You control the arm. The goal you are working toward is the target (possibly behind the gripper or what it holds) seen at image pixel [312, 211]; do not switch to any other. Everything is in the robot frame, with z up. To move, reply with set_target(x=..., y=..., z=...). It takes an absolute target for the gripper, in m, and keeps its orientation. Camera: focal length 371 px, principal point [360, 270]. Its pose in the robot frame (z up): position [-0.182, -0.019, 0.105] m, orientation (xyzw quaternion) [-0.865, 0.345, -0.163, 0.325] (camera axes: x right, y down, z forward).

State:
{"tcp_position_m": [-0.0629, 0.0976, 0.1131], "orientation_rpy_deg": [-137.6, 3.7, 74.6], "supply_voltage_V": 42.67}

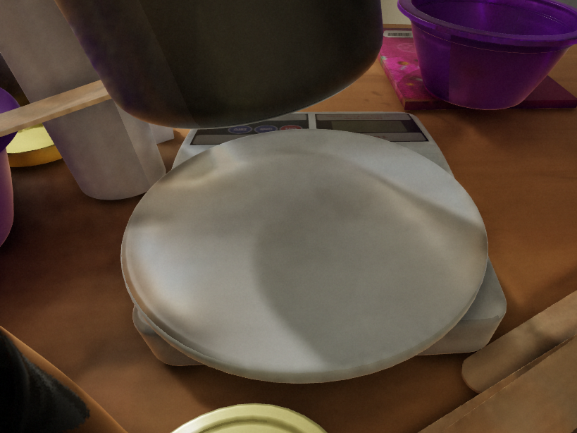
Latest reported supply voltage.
42.67 V
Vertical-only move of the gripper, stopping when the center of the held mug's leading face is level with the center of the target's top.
set_target(x=-0.0629, y=0.0976, z=0.0586)
